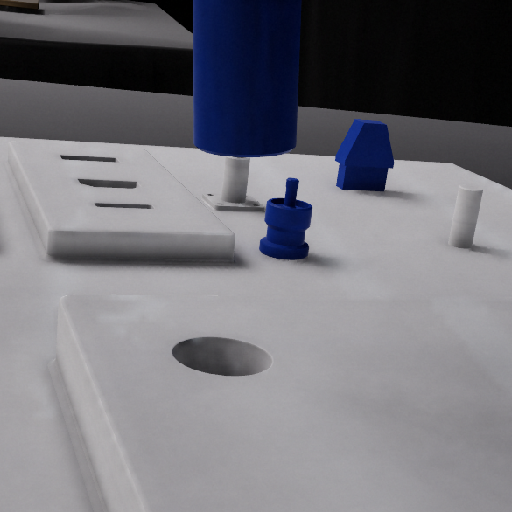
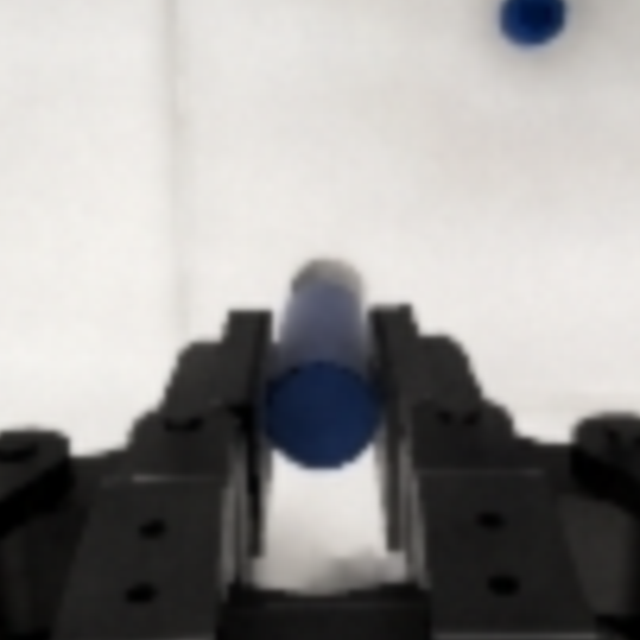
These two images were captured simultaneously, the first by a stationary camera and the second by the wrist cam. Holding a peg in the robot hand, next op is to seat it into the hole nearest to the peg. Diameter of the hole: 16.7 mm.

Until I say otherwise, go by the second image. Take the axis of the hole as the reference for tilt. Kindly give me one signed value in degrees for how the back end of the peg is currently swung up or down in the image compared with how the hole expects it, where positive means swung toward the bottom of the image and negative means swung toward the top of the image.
+5.8°
